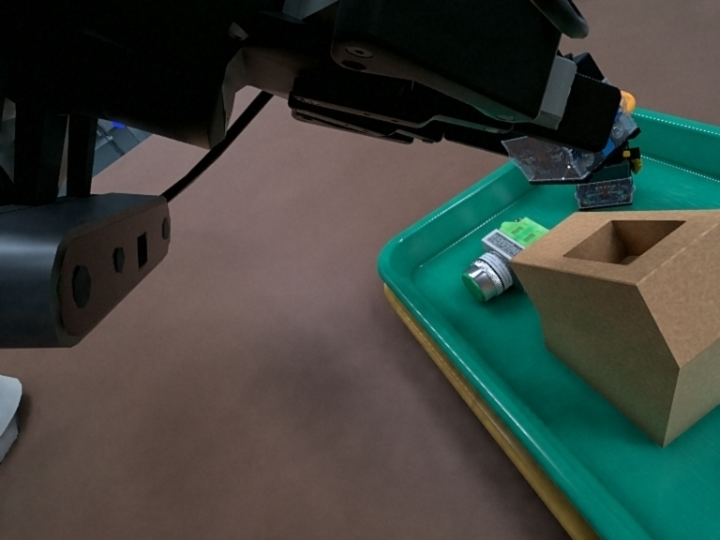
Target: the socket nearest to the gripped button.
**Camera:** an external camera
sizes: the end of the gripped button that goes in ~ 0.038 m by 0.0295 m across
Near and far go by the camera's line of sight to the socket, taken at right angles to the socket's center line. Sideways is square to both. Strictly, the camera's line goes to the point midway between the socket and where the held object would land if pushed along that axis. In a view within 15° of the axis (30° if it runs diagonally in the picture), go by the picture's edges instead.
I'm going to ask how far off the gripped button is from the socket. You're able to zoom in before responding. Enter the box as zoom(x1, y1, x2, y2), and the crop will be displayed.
zoom(480, 100, 720, 340)
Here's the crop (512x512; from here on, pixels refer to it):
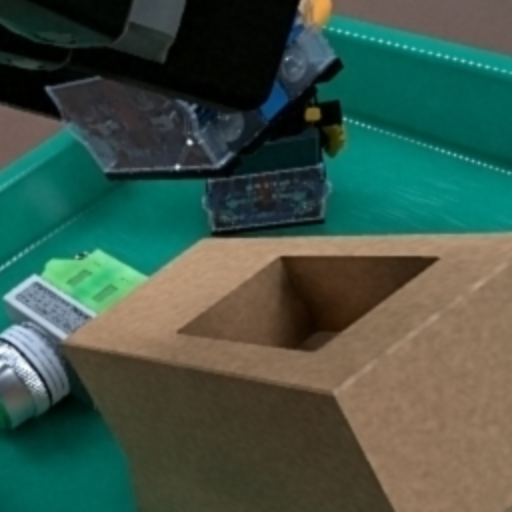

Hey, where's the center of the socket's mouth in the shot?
[295, 298]

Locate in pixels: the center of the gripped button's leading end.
[216, 130]

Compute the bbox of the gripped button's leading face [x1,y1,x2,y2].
[109, 67, 345, 182]

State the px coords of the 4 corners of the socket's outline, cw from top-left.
[173, 333], [280, 255], [443, 256], [314, 352]

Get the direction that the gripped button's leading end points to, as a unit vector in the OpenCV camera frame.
[0.66, 0.71, 0.27]

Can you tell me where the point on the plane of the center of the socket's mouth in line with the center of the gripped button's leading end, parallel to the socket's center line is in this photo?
[301, 294]

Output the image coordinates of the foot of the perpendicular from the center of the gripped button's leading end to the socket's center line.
[210, 134]

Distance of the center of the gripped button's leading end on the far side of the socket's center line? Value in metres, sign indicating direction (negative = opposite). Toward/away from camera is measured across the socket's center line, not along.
0.0009

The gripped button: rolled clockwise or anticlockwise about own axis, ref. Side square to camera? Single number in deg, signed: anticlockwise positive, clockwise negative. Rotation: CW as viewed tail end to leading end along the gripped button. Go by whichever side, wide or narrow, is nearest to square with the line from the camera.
33

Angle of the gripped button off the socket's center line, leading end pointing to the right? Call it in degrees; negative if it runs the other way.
5

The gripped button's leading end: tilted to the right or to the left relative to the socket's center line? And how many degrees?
Right, 5°

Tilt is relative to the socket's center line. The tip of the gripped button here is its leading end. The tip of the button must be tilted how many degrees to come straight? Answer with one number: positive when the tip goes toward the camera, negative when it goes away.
+8°

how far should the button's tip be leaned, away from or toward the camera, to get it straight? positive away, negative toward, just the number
-8°

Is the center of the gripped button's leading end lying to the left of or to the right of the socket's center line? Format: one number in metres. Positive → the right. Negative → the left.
0.0013

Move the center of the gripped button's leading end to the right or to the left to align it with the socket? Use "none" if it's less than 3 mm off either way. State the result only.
none

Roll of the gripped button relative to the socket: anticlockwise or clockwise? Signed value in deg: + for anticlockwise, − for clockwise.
-1

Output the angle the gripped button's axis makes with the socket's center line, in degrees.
9°
